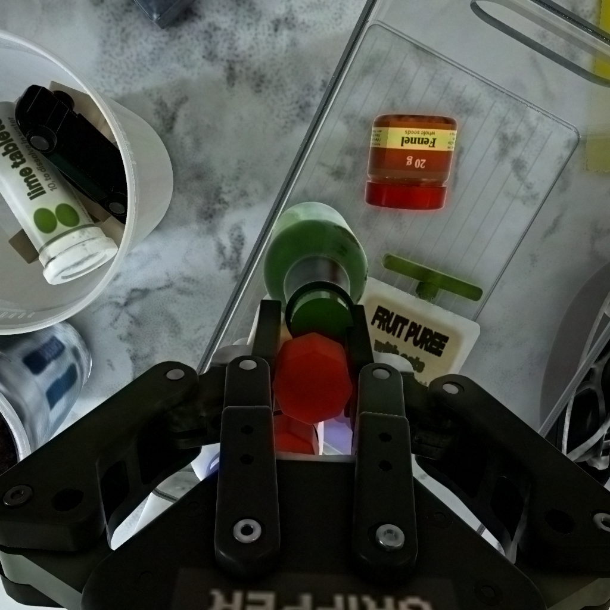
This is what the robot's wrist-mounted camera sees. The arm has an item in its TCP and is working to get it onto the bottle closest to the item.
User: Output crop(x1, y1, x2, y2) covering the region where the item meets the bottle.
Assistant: crop(210, 250, 400, 440)
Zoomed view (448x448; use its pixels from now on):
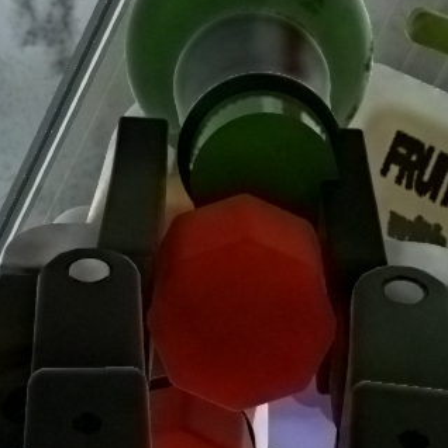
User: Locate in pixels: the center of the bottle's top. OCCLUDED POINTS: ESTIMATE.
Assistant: (264, 184)
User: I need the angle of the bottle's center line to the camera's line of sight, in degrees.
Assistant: 17.4°
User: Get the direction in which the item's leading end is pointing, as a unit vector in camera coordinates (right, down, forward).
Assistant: [-0.01, -0.30, 0.95]
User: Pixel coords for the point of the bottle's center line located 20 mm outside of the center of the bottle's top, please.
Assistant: (270, 233)
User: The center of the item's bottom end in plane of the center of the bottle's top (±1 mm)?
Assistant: No
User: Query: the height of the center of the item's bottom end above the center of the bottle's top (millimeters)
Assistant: 5 mm
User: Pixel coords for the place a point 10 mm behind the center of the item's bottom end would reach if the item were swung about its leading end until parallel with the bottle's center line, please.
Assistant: (240, 309)
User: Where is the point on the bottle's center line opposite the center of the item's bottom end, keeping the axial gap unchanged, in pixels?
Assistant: (265, 196)
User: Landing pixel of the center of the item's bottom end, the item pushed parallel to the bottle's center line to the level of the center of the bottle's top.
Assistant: (238, 266)
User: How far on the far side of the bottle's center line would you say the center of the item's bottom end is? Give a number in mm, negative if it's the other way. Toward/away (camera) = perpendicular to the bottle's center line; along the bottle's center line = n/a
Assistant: 11
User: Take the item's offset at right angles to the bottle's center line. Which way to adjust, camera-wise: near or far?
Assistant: Near.
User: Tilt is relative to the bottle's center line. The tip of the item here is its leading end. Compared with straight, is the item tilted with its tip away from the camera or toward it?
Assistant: It's tilted with its tip toward the camera.
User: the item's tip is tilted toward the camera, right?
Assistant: yes
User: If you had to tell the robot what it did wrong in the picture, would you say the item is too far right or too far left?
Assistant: I'd say it's too far left.
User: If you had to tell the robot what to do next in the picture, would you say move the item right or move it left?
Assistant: I'd say move it right.
